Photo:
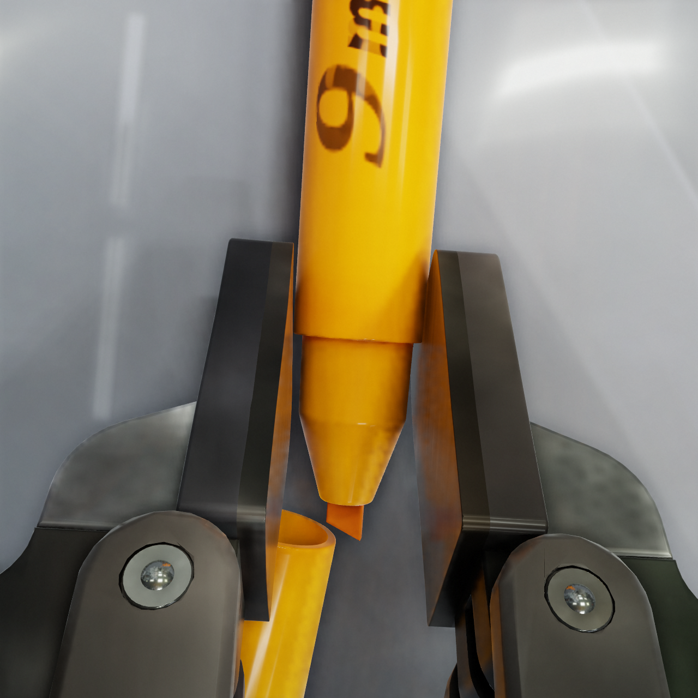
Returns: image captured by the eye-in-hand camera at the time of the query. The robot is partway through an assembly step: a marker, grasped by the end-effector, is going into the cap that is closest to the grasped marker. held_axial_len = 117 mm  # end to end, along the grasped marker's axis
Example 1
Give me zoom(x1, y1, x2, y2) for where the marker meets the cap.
zoom(190, 230, 570, 610)
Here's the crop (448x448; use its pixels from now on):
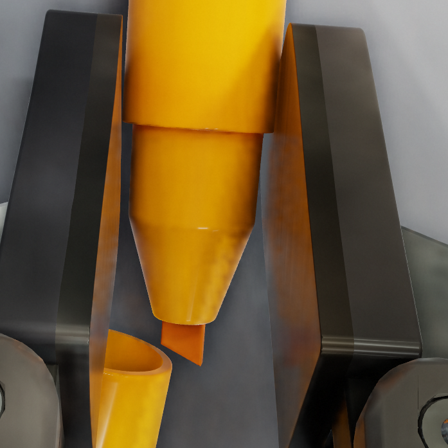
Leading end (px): (186, 362)
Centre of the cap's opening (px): (104, 347)
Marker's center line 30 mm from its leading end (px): (205, 91)
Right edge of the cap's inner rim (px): (163, 363)
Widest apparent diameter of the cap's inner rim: 120 px
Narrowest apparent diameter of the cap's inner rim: 37 px
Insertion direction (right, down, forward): [-0.25, 0.97, 0.05]
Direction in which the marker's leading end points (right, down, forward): [-0.07, 1.00, 0.05]
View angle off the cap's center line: 72.8°
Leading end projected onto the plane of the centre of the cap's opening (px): (182, 375)
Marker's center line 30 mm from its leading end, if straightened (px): (254, 99)
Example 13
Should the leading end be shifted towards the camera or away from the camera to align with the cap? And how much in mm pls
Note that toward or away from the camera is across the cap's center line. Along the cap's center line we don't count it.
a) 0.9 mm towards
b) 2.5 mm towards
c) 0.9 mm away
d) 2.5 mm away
d
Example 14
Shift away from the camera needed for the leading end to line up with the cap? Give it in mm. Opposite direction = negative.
2.5
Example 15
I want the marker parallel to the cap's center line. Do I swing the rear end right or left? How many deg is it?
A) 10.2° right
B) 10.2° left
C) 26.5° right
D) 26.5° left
A
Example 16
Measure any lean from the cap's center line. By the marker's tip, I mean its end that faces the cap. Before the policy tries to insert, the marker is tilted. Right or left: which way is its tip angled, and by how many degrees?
Right, 10.2 degrees
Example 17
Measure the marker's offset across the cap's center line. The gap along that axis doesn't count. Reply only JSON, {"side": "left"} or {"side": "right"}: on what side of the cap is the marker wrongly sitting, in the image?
{"side": "right"}
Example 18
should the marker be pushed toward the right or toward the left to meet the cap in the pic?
toward the left
